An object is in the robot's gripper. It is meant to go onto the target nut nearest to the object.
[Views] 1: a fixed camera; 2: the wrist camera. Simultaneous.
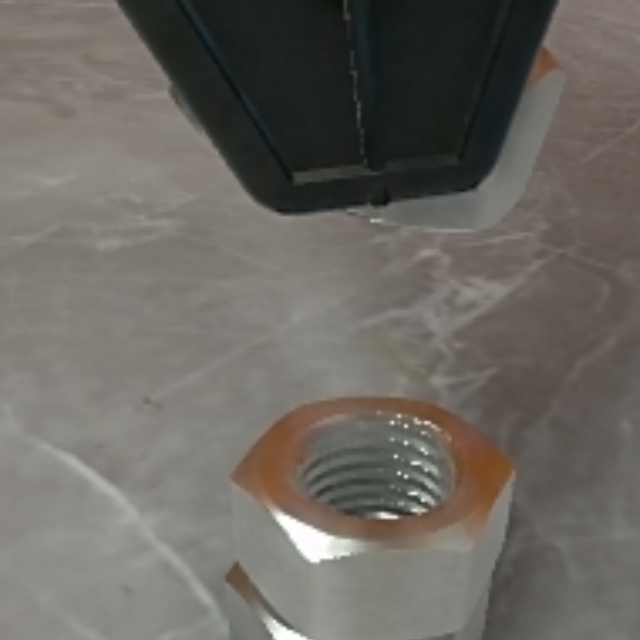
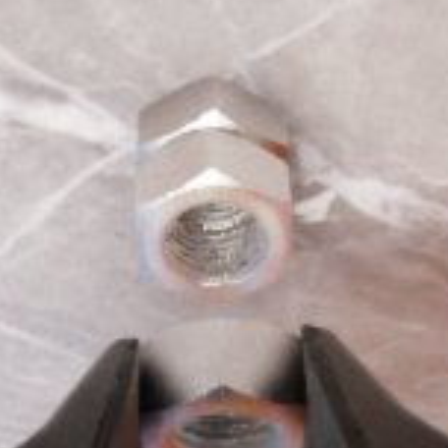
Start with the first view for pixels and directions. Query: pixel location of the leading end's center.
x=353, y=164

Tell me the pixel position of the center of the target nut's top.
x=376, y=459

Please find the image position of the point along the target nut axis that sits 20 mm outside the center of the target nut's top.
x=384, y=257

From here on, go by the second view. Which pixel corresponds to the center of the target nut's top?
x=214, y=245

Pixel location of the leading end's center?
x=221, y=363

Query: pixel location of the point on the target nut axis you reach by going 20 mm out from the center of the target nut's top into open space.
x=216, y=339

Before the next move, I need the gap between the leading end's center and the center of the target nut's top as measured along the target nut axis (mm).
27.1 mm

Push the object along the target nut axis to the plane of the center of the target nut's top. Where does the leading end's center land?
x=217, y=232

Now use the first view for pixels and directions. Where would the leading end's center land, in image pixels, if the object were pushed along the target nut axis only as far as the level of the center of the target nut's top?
x=348, y=457

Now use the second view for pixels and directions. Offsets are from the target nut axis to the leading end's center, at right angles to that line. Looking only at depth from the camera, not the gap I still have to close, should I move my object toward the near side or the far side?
Toward the far side.

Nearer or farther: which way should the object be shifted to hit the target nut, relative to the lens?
Farther

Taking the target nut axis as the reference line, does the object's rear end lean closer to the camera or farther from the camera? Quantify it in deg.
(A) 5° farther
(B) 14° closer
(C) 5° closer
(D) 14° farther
D

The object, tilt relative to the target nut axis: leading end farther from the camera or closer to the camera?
Closer
